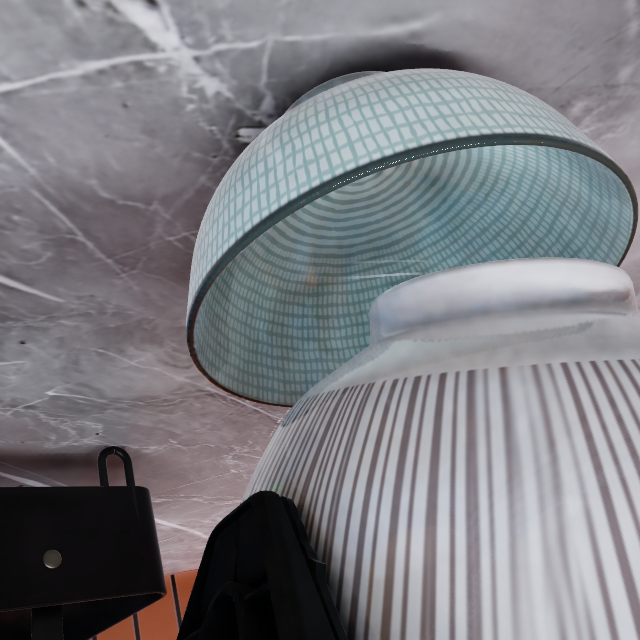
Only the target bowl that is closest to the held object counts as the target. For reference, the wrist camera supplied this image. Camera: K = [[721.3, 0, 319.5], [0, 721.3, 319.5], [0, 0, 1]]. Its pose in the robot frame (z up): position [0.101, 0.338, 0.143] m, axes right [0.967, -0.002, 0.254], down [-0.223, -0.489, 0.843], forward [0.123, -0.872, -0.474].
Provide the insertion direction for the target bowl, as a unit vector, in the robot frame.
[0.00, 0.00, -1.00]

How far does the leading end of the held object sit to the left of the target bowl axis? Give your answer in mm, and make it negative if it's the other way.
-17.4

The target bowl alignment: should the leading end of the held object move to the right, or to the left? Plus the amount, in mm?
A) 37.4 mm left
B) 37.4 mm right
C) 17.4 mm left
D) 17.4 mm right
C

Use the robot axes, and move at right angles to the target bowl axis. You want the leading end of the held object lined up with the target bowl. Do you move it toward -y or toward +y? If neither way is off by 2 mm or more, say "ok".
-y

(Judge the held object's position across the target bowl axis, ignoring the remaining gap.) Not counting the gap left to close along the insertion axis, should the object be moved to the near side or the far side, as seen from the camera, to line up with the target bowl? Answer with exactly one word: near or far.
far

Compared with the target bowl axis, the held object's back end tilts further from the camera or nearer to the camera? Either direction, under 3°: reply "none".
Further

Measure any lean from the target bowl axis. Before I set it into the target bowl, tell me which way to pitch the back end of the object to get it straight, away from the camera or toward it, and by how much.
Toward the camera by 12°

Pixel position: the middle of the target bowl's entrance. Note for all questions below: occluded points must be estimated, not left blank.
(412, 304)

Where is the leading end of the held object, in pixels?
(494, 294)

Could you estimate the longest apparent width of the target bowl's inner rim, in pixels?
455 px

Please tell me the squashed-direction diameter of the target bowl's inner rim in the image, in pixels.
213 px

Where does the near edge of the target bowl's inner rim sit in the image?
(349, 183)

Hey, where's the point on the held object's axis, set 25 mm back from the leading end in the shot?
(509, 421)

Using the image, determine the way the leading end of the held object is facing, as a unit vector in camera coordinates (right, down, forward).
[-0.06, -0.97, 0.22]

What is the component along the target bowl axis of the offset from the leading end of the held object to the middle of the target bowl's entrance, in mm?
19.3 mm

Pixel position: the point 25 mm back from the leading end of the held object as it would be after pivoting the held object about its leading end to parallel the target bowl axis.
(545, 408)

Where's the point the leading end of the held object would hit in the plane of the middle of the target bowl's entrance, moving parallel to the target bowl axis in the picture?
(461, 219)
